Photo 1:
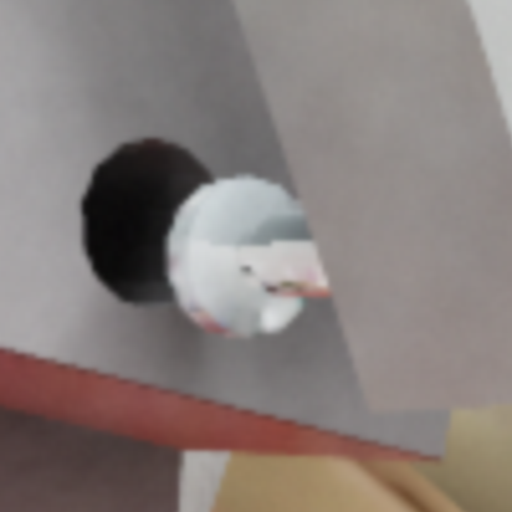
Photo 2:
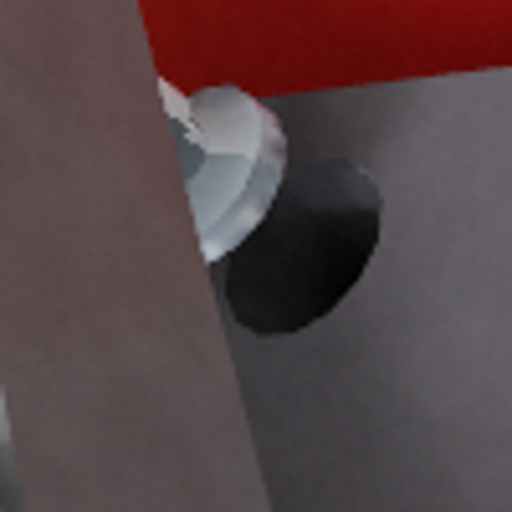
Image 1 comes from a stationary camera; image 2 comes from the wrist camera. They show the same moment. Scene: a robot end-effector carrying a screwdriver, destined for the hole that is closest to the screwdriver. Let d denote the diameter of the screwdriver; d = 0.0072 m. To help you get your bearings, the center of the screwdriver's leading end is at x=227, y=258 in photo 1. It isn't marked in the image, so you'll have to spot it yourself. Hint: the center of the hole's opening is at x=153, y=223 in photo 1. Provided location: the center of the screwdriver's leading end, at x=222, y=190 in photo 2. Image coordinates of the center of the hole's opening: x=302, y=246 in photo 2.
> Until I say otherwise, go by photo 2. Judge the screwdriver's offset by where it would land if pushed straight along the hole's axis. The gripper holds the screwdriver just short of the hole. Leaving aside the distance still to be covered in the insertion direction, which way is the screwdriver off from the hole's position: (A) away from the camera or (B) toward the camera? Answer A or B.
A
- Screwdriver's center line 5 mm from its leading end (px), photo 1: x=292, y=254
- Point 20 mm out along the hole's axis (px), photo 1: x=423, y=210
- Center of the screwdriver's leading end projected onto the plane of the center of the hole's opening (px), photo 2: x=264, y=226
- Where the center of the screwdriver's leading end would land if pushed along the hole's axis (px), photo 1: x=193, y=259
